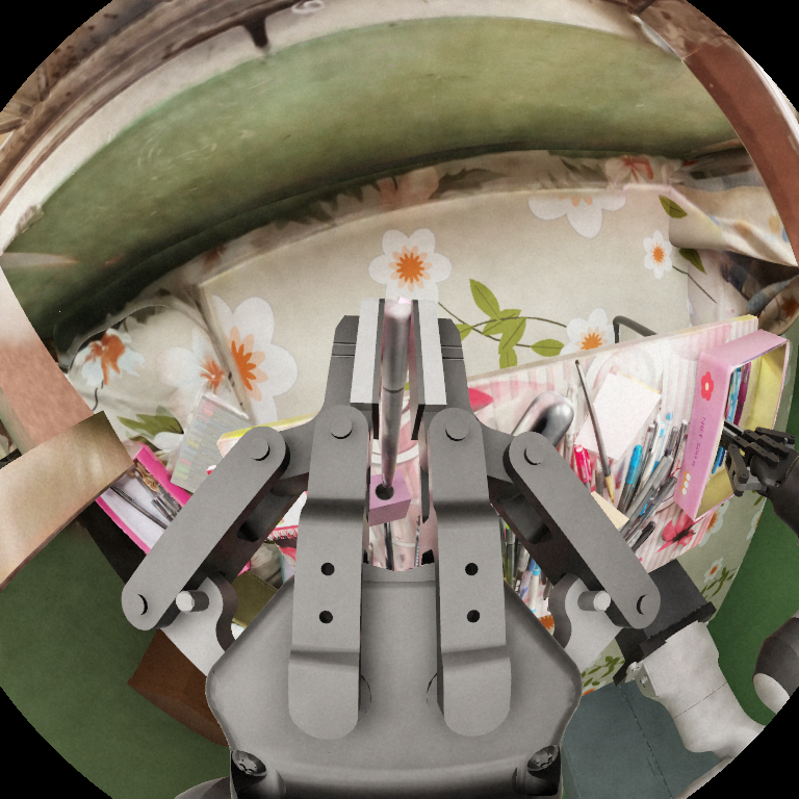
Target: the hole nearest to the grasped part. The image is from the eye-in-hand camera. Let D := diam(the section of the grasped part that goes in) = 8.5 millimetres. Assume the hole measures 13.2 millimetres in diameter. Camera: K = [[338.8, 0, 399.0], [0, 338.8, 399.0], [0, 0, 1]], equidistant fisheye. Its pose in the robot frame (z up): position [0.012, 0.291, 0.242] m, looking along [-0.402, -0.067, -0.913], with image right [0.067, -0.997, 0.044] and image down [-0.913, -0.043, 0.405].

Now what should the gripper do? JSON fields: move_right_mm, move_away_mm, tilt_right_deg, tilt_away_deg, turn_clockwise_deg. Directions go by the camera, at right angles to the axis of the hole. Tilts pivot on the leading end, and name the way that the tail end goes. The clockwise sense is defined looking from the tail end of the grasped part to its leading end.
{"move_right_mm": -1.5, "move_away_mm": -1.0, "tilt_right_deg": 1, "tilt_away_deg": 4, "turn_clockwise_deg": 0}
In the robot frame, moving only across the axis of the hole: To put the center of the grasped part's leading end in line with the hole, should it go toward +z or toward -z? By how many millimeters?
+z, 0.7 mm
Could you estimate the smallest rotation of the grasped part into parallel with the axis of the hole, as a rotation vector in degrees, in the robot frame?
[1, 4, -2]
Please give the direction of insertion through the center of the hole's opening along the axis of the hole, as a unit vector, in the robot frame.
[-0.88, 0.00, -0.47]
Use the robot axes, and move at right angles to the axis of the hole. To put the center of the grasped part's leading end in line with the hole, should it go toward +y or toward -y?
+y
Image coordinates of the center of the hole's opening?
(384,491)
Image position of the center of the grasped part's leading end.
(387,484)
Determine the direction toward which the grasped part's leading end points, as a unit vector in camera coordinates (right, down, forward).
[-0.05, 0.55, 0.83]
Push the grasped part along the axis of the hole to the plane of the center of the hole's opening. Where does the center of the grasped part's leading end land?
(386,490)
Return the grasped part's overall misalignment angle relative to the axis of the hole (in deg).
5°
